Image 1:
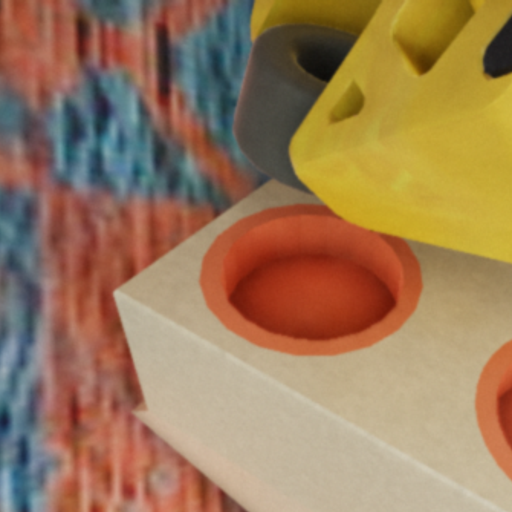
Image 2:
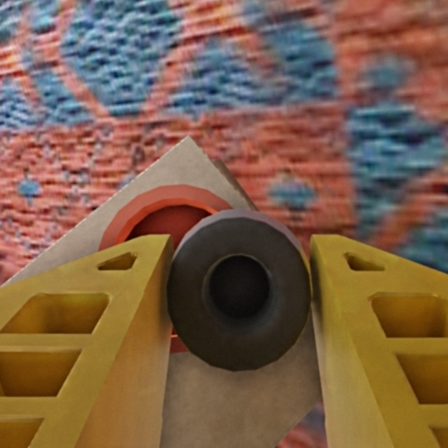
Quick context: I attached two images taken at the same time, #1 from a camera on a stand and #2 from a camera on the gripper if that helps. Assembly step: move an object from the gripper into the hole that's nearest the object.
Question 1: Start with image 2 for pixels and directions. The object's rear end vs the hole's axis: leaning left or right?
Left
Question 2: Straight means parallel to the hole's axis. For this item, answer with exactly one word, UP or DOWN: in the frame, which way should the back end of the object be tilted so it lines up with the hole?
UP
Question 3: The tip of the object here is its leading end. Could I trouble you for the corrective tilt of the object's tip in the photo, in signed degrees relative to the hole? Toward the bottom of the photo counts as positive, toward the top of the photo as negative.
+10°
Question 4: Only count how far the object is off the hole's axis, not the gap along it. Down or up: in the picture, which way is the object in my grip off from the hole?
down
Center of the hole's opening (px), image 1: (314, 272)
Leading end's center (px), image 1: (320, 149)
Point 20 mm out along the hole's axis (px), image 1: (316, 158)
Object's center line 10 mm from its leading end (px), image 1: (334, 88)
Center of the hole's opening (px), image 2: (175, 264)
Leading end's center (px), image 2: (240, 281)
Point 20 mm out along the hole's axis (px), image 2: (163, 255)
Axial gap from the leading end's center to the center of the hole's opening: 12.3 mm
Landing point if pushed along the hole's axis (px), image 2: (239, 284)
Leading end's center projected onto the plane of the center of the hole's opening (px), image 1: (319, 214)
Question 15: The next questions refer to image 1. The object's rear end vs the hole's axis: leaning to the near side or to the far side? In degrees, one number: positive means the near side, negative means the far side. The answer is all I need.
-1
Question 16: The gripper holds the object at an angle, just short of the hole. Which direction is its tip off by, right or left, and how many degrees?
Left, 10 degrees
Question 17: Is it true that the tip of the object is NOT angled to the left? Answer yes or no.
no
